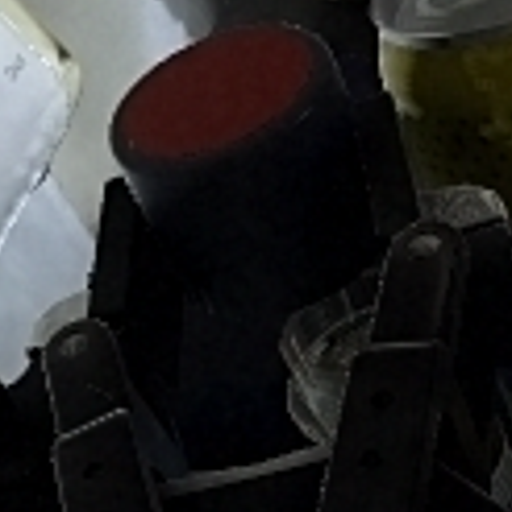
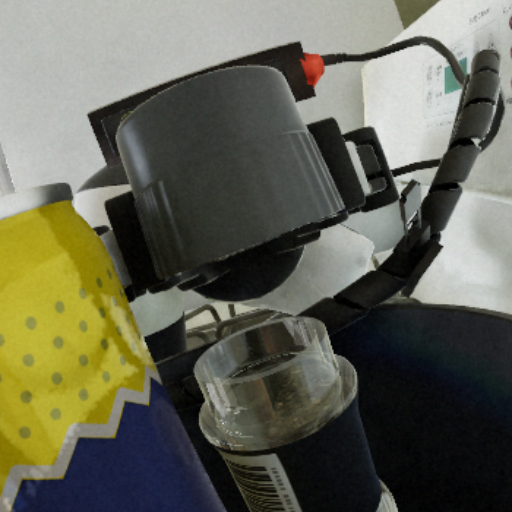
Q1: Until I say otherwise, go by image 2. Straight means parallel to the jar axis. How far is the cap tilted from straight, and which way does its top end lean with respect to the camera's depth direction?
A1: 8 degrees, top end away from the camera
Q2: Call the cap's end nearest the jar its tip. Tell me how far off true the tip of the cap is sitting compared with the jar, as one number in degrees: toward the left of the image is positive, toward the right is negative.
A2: -3°
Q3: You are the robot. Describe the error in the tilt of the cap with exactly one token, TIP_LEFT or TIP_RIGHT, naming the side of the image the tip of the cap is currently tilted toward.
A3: TIP_RIGHT
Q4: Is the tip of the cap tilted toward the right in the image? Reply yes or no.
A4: yes
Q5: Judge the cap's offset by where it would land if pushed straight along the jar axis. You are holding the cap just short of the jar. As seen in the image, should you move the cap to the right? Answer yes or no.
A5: No
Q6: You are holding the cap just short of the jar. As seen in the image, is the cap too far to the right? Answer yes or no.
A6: Yes
